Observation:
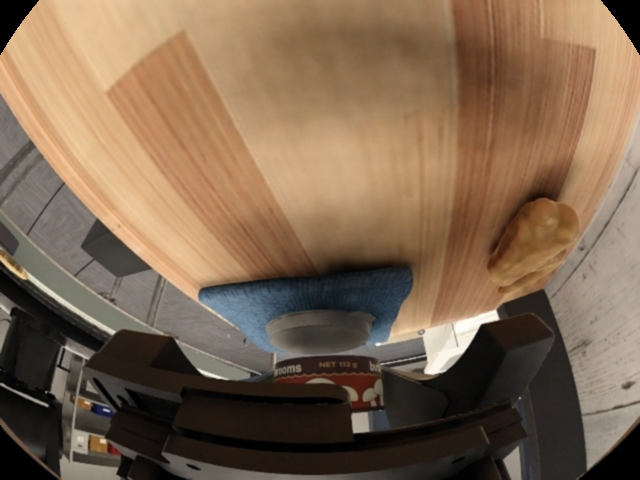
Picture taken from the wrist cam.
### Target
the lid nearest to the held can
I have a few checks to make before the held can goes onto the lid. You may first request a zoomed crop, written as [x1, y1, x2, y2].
[190, 250, 380, 440]
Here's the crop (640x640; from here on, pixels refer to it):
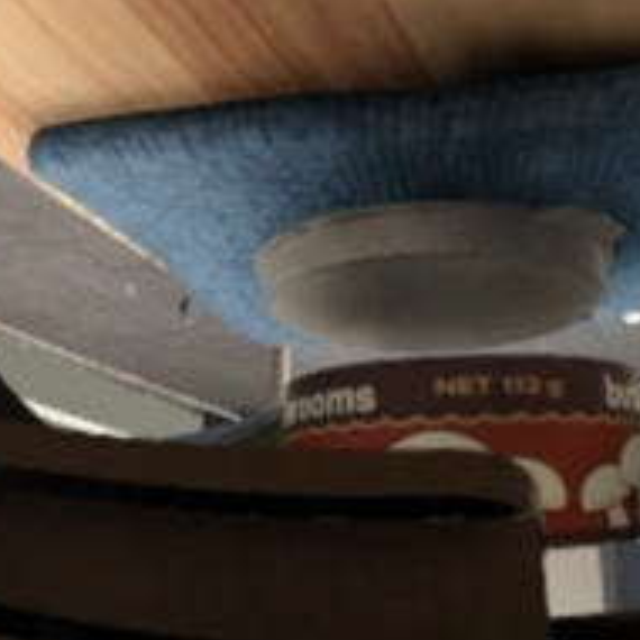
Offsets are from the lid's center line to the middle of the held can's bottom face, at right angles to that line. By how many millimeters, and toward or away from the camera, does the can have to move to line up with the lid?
7.3 mm toward the camera.
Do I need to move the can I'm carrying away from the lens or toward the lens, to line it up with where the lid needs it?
I need to move it toward the lens.
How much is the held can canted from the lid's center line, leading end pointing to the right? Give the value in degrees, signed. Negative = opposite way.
1
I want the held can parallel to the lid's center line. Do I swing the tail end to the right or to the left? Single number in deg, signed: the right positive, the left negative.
1
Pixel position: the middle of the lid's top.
(435,313)
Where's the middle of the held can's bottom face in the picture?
(463,394)
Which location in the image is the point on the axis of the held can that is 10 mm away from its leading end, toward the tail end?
(464,446)
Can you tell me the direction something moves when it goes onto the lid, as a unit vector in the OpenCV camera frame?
[-0.04, -0.77, 0.64]
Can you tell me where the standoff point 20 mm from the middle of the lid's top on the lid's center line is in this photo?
(439,419)
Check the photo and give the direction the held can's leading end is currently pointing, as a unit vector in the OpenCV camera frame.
[-0.02, -0.77, 0.64]
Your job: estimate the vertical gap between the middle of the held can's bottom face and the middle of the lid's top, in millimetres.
14.3 mm
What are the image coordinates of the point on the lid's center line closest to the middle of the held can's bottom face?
(437,388)
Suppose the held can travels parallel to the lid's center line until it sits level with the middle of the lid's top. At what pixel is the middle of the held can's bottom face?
(459,323)
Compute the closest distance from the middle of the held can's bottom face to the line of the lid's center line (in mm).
8.5 mm
